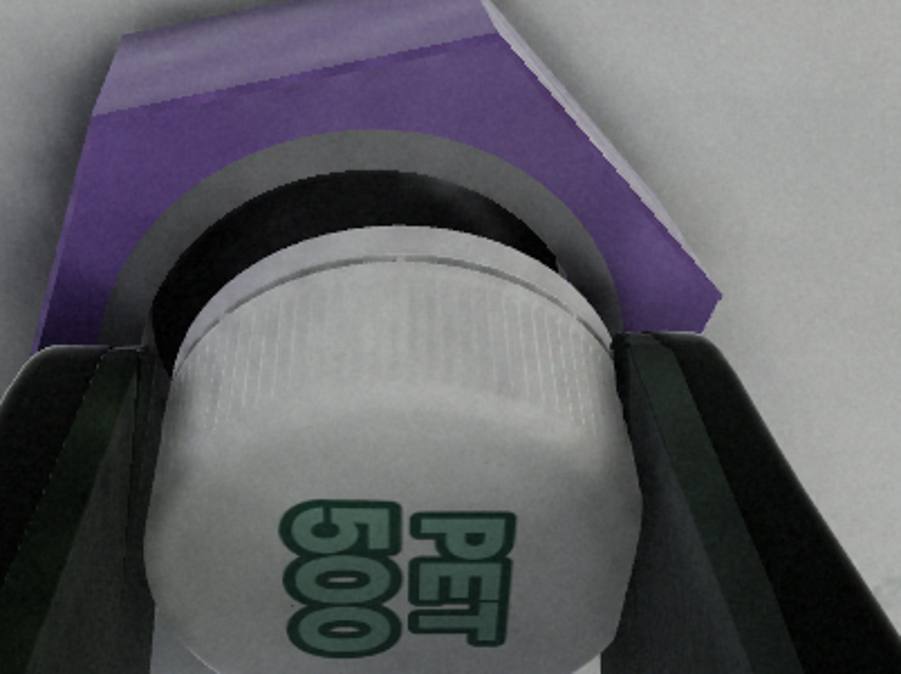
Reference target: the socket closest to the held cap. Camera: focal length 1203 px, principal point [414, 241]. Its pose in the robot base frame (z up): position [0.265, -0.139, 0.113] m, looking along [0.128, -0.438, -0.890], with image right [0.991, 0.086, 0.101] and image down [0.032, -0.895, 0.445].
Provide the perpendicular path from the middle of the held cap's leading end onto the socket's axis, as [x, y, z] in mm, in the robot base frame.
[-1.9, 0.1, 0.0]

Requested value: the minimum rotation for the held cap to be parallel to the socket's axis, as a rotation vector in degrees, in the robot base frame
[-10, 4, 0]

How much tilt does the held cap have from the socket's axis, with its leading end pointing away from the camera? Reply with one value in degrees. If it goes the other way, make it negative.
-9

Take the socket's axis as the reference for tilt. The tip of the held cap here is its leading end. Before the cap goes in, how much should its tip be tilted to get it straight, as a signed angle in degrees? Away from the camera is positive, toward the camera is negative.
+9°

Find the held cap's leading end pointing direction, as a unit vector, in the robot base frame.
[0.06, 0.17, -0.98]

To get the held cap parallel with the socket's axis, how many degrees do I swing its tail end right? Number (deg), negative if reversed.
5

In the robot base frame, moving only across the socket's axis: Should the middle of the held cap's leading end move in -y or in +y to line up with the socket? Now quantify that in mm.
+y, 0.1 mm

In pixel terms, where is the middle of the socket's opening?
[366, 374]

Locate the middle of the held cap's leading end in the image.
[397, 406]

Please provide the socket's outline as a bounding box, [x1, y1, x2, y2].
[138, 170, 584, 548]

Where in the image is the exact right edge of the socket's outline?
[585, 343]

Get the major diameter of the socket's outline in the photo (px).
446 px

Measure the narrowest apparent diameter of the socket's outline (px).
375 px

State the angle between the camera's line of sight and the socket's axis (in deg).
33°

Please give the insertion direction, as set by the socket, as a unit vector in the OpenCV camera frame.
[-0.10, -0.45, 0.89]

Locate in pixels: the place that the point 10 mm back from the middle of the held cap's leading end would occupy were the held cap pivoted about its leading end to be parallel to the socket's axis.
[412, 501]

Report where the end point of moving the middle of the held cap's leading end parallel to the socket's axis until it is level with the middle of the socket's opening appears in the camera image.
[393, 376]
